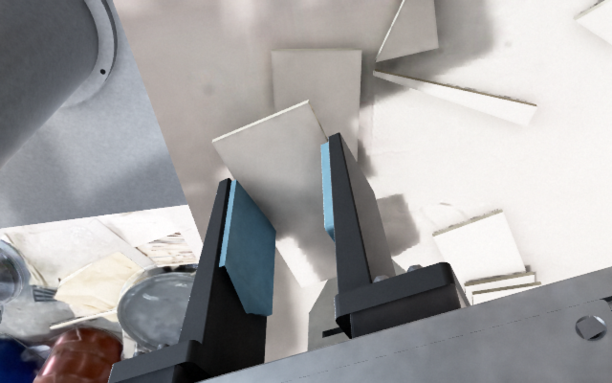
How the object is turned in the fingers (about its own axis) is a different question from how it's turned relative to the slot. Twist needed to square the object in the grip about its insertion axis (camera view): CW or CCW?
CW

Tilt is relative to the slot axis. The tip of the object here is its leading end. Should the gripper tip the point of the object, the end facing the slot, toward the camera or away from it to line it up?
Away from it

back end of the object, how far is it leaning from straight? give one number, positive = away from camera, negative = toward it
+1.8°

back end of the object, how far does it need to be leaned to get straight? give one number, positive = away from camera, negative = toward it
-1.8°

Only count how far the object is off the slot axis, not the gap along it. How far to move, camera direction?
4 mm toward the camera.

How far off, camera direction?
4 mm too far from the camera.

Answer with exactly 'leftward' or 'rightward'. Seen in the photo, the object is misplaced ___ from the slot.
rightward

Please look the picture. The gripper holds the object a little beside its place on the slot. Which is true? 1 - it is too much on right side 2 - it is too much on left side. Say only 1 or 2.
1
